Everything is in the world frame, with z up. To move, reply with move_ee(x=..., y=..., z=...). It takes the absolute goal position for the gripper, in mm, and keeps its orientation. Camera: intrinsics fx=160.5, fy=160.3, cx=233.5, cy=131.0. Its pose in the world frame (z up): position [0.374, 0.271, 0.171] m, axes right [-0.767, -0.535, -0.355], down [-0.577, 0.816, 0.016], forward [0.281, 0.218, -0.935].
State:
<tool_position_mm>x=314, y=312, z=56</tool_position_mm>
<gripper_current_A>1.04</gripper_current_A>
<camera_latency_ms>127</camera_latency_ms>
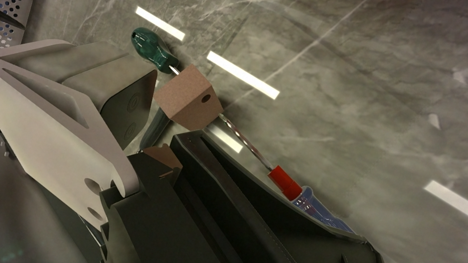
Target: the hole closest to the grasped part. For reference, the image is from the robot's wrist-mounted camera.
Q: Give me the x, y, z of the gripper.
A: x=314, y=312, z=56
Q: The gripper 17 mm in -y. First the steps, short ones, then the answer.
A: Now at x=314, y=312, z=56
Move by x=0, y=-17, z=0
x: 314 + 0 = 314
y: 312 - 17 = 295
z: 56 + 0 = 56
Answer: move_ee(x=314, y=295, z=56)
